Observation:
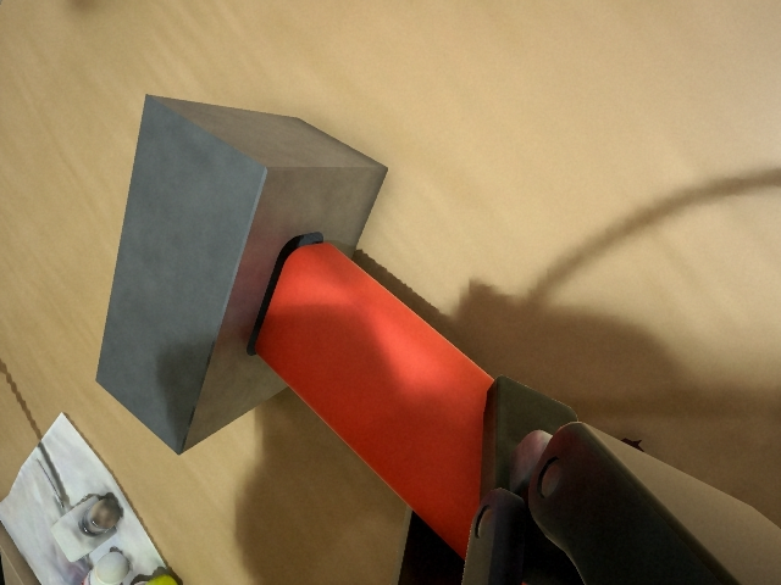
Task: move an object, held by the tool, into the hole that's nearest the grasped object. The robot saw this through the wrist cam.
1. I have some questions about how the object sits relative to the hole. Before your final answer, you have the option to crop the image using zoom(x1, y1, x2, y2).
zoom(190, 160, 550, 520)
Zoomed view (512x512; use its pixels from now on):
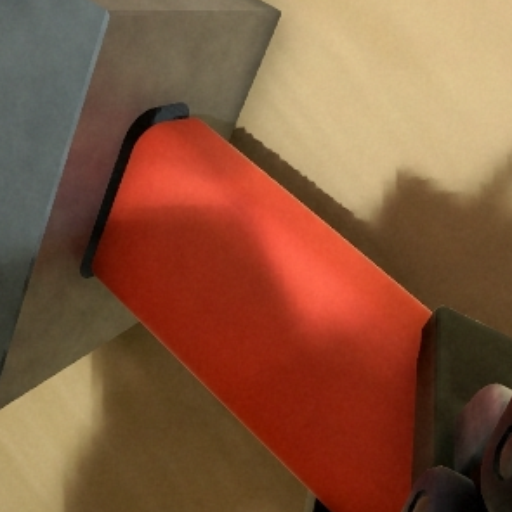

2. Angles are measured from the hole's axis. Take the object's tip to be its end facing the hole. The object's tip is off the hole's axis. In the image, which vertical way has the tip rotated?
Up

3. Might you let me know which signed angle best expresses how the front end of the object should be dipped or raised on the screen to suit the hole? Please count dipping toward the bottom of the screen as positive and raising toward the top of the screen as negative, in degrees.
+7°

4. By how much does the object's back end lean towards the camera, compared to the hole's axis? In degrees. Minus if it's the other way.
5

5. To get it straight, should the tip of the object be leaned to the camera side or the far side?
Lean it 5° to the camera side.

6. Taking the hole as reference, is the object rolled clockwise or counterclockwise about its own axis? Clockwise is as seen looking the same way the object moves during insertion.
counterclockwise

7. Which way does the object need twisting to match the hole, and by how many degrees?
Clockwise, 3°
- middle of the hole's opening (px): (135, 192)
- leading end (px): (146, 198)
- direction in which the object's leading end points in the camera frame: [-0.72, -0.58, 0.38]
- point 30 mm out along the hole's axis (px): (241, 266)
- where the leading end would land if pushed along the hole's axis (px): (138, 193)
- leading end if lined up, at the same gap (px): (142, 197)
